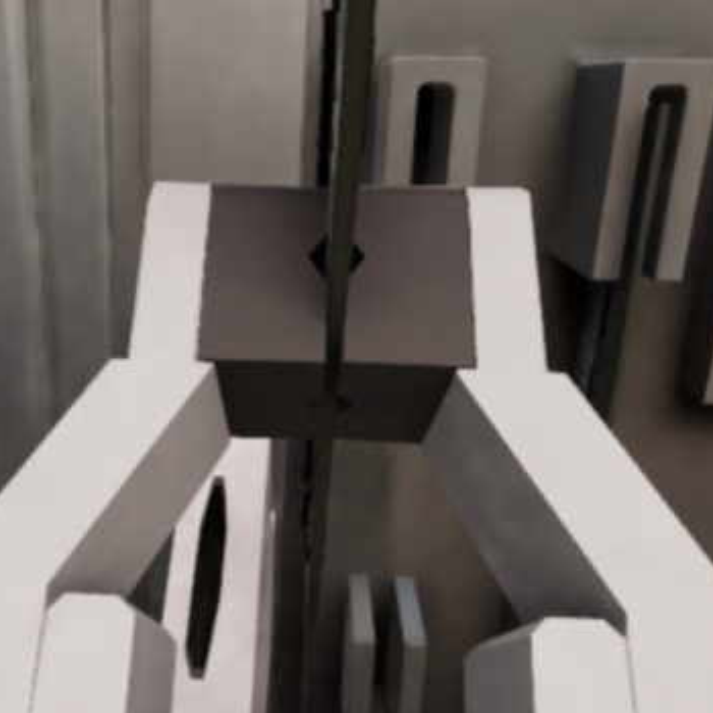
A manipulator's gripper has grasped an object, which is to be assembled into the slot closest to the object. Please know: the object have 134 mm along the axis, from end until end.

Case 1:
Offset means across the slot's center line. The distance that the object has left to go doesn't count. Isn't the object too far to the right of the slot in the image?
Yes
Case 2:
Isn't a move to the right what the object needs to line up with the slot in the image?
No
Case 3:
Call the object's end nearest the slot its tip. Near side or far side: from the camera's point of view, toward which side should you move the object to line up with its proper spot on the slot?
Near side
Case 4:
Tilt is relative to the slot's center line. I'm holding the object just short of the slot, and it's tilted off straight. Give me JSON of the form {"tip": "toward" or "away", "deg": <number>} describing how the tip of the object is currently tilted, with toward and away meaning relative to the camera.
{"tip": "away", "deg": 2}
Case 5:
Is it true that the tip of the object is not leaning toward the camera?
Yes
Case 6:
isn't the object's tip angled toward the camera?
no
